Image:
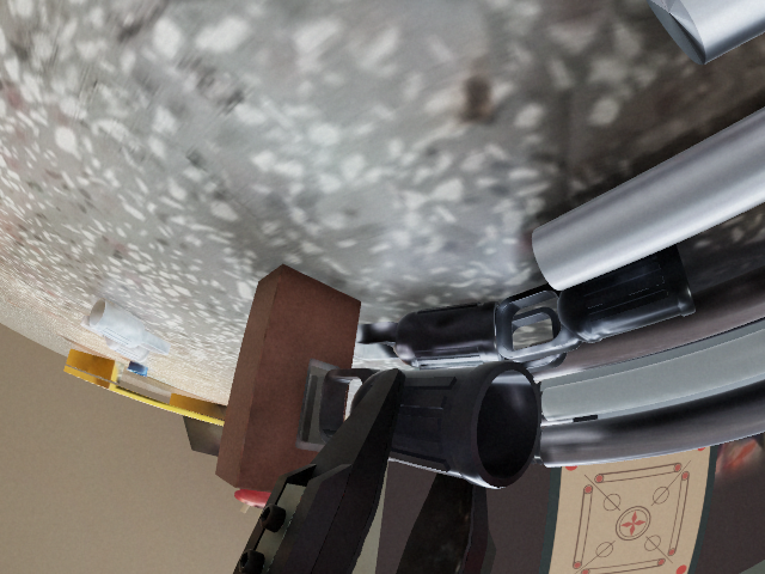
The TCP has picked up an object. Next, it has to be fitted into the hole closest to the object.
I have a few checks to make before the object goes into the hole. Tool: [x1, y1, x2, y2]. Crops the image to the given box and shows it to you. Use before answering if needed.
[210, 234, 550, 574]
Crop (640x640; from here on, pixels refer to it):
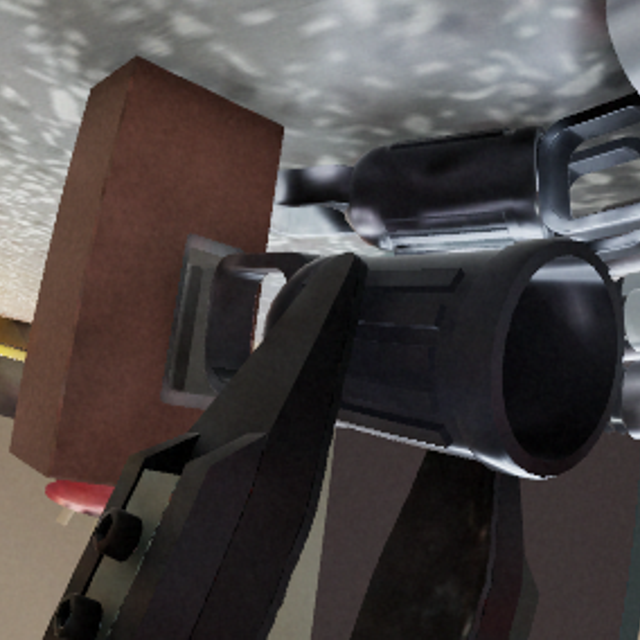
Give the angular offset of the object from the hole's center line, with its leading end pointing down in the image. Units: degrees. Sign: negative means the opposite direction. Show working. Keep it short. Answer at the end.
Leading end at [226, 322]
50 mm back along its center line: [386, 348]
If it were straight, that would be at [414, 313]
The difference has a component of 31.9 px down in the image
At about 6.57 px/mm, that's 31.9 / 6.57 = 4.9 mm
Its tail end leans asin(4.9 / 50) = 6° that way, so its leading end points up in the image
=> -6
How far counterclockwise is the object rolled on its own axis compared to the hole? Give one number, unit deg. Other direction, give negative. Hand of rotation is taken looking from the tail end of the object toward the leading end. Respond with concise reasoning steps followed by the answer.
Across its leading end, its midline runs from [222, 372] to [231, 272]
Matched to the hole, that would run from [216, 371] to [237, 273]
So it's rolled about 7° counterclockwise
=> +7
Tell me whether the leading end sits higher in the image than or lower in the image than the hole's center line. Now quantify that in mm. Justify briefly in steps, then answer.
Leading end at [226, 322], hole at [205, 323]
Gap along the axis ≈ 7.6 mm
Pushed straight in, it lands at [206, 322]
Its miss has a component of 1.1 px up in the image
Scale that way ≈ 4.53 px/mm
Offset = 1.1 / 4.53 = 0.2 mm
=> 0.2 mm higher
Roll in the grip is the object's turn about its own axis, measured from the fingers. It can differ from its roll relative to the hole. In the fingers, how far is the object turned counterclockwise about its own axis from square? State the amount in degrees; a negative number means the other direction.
+27
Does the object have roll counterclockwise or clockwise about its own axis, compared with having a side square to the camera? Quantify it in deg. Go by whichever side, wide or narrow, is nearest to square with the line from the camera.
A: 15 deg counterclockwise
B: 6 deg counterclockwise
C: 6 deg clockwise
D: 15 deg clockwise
B
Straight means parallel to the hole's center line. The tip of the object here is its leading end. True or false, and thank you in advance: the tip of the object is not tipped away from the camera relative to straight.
False
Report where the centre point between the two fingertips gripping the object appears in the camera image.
[421, 314]
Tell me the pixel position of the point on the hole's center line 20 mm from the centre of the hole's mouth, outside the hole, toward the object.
[261, 322]
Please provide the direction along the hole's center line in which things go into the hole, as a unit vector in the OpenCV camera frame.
[-0.68, 0.27, 0.68]
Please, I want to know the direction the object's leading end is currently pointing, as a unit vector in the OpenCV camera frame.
[-0.59, 0.20, 0.78]
